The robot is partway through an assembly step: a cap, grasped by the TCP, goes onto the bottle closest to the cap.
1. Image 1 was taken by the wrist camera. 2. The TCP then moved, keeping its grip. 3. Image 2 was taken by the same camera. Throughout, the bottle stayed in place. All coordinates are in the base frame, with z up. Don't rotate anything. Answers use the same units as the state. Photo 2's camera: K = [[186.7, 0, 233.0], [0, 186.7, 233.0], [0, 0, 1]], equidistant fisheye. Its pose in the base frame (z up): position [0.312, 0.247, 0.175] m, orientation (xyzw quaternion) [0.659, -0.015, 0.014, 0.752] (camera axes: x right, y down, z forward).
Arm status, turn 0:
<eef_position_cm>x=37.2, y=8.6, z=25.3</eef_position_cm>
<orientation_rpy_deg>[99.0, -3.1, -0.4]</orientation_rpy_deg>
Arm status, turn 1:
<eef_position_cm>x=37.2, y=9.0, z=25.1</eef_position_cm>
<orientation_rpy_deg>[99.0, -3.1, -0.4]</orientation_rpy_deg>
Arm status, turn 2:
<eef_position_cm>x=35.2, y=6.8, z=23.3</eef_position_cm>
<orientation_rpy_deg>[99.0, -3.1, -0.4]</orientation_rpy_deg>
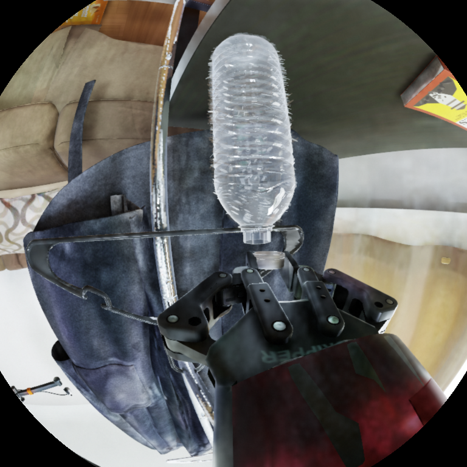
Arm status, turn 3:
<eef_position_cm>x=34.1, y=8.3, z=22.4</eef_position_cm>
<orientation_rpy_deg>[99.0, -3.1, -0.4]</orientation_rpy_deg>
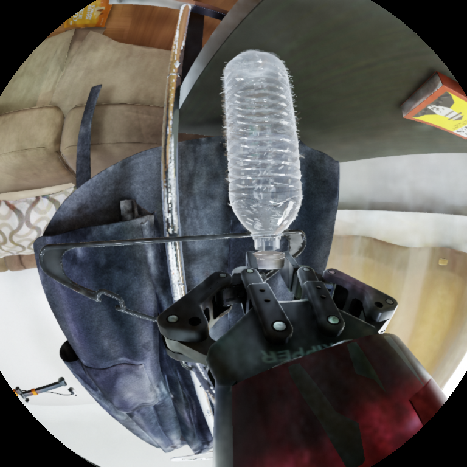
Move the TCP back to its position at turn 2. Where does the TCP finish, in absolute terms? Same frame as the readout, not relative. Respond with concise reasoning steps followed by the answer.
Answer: Now at x=34.1, y=8.3, z=22.4
Move by x=1.1, y=-1.5, z=0.9
x: 34.1 + 1.1 = 35.2
y: 8.3 - 1.5 = 6.8
z: 22.4 + 0.9 = 23.3
=> x=35.2, y=6.8, z=23.3
